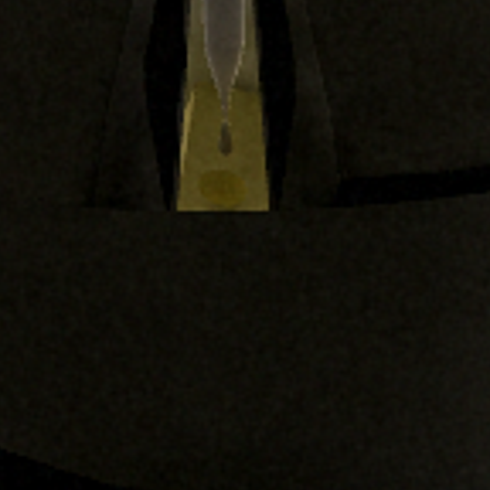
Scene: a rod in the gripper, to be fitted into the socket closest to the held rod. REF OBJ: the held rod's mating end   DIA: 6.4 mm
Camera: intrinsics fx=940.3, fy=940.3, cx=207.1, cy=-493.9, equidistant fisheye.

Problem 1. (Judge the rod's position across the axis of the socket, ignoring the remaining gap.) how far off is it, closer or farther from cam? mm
farther, 5.8 mm

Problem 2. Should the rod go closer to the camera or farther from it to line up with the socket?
Closer

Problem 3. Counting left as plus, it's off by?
1.9 mm

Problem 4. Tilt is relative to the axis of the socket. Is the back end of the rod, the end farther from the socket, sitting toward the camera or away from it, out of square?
Toward the camera

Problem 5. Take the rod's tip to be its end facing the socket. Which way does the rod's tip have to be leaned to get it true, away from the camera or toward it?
Toward

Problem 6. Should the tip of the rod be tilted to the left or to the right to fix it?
The tip should be tilted to the left.

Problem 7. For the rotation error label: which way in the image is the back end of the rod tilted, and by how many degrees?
Left, 12.0°
